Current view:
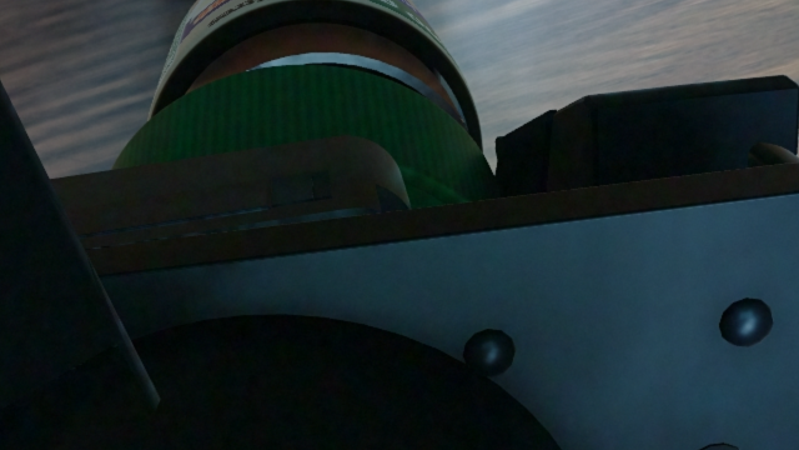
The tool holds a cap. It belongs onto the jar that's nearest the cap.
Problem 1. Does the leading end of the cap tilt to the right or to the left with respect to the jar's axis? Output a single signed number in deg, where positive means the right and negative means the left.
2

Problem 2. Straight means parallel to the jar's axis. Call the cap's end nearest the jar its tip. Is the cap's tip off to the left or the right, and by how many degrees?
The right, 2°

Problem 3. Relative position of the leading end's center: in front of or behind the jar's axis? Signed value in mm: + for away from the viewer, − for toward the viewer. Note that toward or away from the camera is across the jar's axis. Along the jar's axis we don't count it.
0

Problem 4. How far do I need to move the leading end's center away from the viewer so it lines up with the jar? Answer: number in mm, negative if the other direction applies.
0

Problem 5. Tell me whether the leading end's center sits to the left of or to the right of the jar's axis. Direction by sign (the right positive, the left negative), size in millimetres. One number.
-4

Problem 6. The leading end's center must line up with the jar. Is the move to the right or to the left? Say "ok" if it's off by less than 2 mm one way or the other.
right

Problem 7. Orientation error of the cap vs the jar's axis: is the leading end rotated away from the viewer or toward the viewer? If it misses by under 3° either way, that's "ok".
toward

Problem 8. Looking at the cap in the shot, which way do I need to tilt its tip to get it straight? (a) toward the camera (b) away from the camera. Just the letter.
b

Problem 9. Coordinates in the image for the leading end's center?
(301, 246)

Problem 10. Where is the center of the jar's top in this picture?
(322, 217)

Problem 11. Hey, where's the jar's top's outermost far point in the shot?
(339, 360)

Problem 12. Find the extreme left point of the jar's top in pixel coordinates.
(155, 238)

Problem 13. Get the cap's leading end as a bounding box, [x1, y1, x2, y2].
[96, 64, 503, 388]

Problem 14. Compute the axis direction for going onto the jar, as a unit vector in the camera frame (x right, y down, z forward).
[-0.06, -0.44, 0.89]

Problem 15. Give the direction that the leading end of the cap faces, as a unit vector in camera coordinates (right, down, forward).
[-0.05, -0.62, 0.78]

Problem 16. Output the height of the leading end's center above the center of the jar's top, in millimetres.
10 mm

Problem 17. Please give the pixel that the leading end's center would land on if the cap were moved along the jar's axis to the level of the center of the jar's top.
(299, 221)
